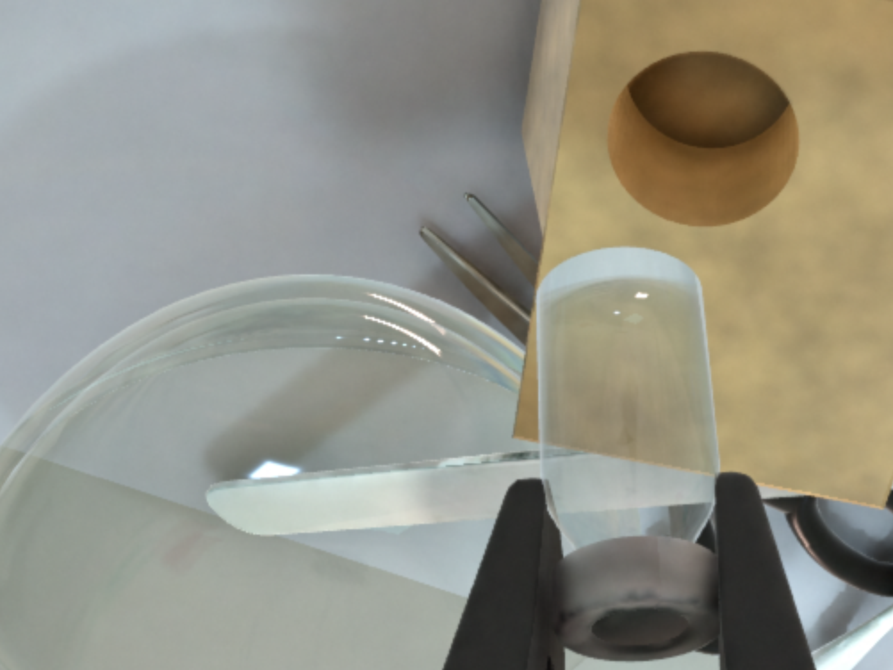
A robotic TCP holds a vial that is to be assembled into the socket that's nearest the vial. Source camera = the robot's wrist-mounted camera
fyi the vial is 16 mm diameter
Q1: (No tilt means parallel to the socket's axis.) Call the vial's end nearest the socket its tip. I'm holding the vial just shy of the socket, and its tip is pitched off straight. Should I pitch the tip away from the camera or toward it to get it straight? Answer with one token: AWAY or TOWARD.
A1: AWAY

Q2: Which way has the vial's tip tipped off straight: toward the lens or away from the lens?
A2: Toward the lens, by 21°.

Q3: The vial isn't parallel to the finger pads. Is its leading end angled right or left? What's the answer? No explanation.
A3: left

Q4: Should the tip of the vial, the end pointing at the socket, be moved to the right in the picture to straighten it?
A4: Yes

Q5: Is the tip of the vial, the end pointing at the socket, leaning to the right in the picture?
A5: No

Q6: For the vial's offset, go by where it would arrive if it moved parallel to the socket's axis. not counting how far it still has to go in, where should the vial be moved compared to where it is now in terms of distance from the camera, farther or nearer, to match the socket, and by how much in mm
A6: nearer, 2.9 mm

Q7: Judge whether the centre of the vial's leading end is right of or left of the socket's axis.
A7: left

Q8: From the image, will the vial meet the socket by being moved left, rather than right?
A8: No

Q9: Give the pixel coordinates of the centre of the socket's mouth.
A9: (702, 142)

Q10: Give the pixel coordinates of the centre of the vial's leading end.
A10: (619, 298)

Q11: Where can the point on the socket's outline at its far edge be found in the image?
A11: (688, 225)

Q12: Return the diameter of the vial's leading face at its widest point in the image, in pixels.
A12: 166 px

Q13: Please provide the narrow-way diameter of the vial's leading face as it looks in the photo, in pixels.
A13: 98 px

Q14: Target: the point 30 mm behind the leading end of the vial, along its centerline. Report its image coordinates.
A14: (636, 584)

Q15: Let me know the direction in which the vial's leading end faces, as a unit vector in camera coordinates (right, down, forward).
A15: [-0.05, -0.84, 0.54]

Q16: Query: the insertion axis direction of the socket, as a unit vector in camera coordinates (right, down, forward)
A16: [0.09, -0.58, 0.81]

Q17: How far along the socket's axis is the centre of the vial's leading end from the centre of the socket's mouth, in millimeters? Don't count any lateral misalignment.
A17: 30.0 mm

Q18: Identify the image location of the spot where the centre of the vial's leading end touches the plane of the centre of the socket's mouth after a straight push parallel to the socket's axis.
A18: (645, 157)

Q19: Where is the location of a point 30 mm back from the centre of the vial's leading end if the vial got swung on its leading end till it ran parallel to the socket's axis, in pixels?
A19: (581, 501)

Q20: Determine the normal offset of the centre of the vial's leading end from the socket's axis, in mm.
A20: 6.8 mm

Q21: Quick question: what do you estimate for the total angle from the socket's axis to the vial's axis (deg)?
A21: 23°
